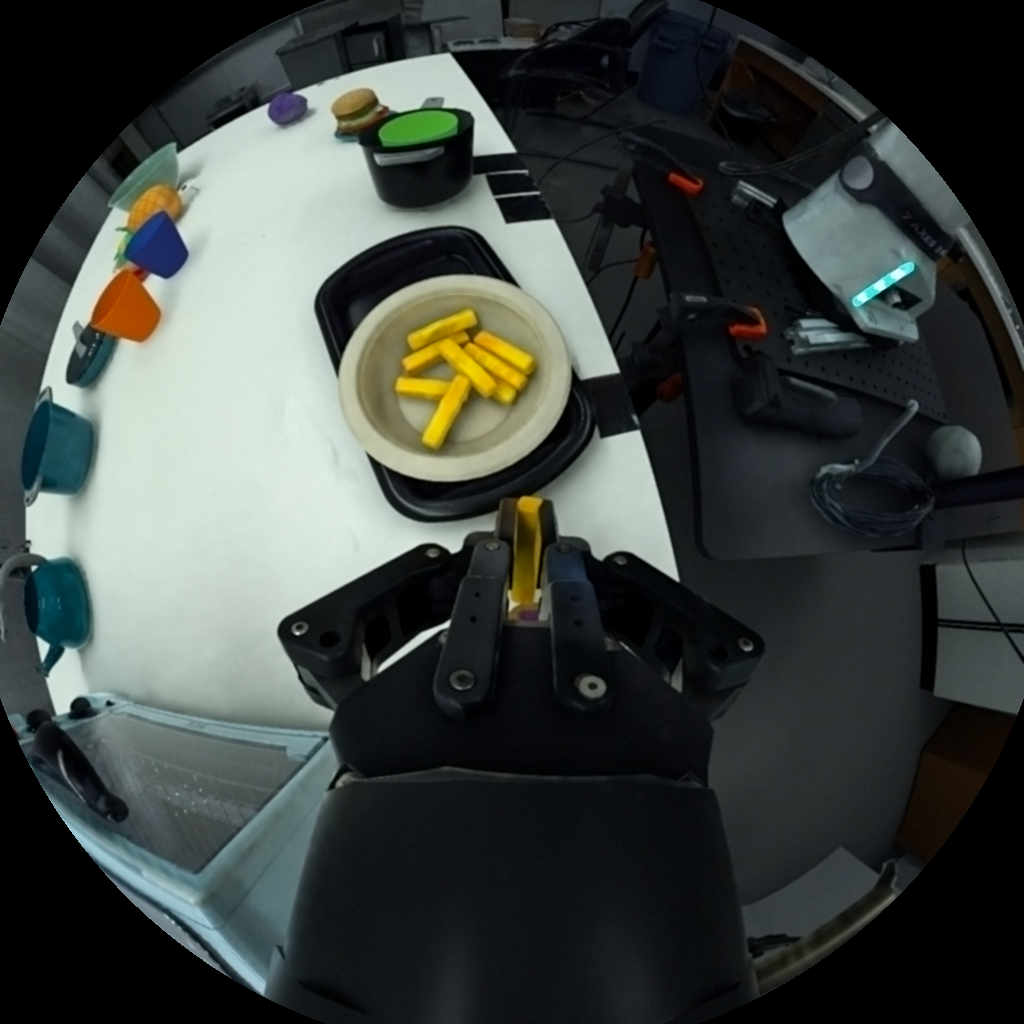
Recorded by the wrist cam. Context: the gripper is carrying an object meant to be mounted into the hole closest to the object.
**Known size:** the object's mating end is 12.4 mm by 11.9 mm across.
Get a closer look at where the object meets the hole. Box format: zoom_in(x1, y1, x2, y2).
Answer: zoom_in(450, 470, 630, 650)
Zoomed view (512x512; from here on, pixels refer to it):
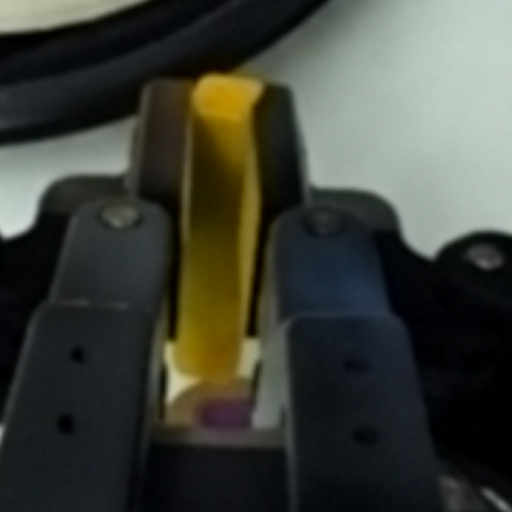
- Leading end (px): [208, 365]
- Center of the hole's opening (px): [240, 428]
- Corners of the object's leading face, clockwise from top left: [185, 339], [245, 351], [231, 391], [169, 378]
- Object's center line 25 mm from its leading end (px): [218, 247]
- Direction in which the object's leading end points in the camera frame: [-0.05, 0.88, 0.47]
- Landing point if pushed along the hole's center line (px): [199, 441]
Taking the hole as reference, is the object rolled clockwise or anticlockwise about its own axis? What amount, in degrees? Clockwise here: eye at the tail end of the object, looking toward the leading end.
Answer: Clockwise, 16°
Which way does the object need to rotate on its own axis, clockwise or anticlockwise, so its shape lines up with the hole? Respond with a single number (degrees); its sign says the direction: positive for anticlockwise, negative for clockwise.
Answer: 16
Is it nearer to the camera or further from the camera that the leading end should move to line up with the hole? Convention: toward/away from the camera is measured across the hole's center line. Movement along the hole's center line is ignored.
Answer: Further
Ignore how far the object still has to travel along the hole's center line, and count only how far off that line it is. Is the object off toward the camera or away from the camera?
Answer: toward the camera
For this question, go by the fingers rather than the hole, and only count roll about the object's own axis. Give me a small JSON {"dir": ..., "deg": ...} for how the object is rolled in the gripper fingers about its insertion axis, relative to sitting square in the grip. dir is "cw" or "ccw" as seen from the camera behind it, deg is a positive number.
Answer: {"dir": "cw", "deg": 13}
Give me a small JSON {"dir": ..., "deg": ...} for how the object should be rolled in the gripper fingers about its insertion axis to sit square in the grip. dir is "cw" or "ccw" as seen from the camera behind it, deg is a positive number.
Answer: {"dir": "ccw", "deg": 13}
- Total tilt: 1°
